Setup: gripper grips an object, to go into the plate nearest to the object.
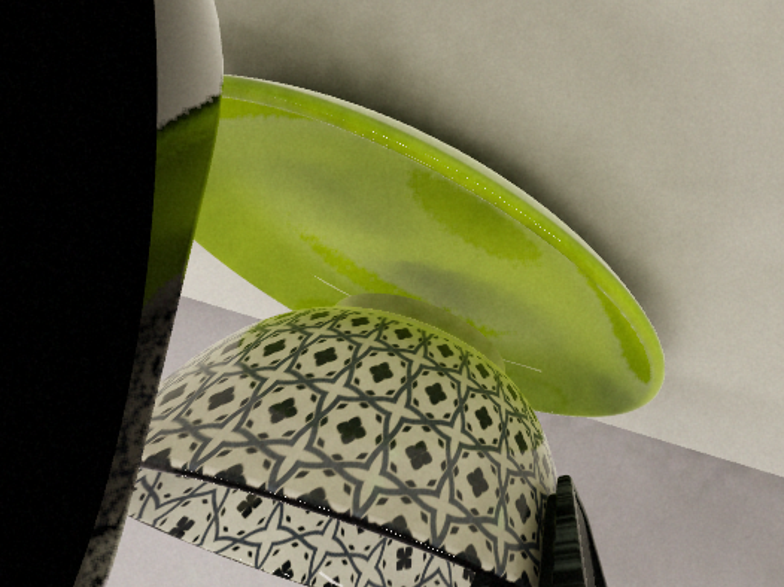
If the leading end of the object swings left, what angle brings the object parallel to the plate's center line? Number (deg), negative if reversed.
-2.9
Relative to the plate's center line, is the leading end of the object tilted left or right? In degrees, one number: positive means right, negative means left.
-2.9
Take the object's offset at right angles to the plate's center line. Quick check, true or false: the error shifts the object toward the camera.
False
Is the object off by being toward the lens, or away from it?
Away from the lens, 5.7 mm.
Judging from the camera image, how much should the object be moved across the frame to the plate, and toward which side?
11.4 mm toward the left
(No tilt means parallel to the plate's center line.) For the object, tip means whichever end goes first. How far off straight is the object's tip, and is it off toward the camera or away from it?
14.0°, away from the camera
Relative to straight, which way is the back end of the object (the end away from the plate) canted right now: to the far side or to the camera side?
Camera side
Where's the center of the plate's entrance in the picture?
(396, 304)
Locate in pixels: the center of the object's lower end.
(417, 350)
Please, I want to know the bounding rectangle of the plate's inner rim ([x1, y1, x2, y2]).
[126, 96, 649, 414]
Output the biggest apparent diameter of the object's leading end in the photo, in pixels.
187
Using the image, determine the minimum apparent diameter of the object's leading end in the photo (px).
88
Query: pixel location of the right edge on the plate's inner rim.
(615, 412)
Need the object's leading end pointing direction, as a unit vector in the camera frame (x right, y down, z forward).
[0.24, -0.80, 0.55]
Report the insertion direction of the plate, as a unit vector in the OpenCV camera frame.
[0.37, -0.86, 0.35]
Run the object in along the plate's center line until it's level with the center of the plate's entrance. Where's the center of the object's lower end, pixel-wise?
(429, 326)
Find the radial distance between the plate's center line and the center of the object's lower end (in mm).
12.8
